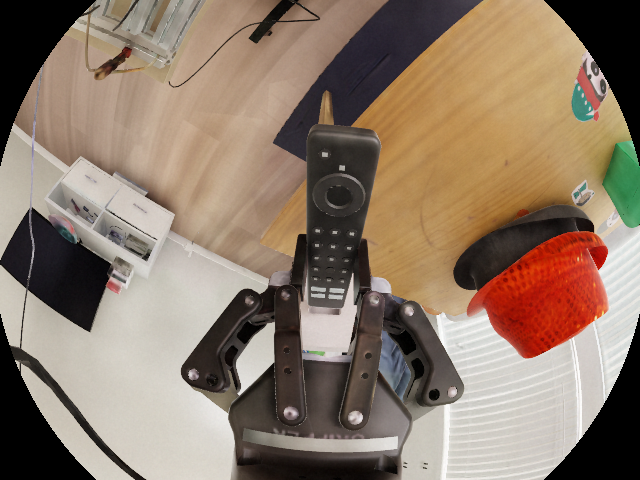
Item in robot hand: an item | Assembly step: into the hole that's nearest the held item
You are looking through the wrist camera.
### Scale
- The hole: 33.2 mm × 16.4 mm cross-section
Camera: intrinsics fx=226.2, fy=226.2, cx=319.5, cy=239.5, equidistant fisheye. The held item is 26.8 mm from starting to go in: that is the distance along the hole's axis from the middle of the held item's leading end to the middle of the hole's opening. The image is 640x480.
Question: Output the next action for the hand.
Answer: Swing the item's rear end 7° closer to the camera, pivoting on its leading end. Move the item 5 mm farther from the camera. Then slide it straight in.

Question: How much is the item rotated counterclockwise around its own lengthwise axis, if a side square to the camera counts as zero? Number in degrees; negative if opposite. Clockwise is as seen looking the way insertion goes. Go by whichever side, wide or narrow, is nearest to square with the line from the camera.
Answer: 3

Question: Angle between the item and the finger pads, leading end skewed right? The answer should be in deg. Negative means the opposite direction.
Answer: -1
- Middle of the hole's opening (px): (325, 306)
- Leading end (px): (325, 301)
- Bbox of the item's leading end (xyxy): [308, 293, 342, 309]
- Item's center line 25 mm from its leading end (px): (327, 286)
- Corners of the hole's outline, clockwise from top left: (309, 298), (341, 300), (341, 315), (308, 313)
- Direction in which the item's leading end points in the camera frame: [-0.04, 0.69, 0.72]
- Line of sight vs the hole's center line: 20°
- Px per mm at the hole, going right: 1.0
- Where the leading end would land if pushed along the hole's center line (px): (324, 310)
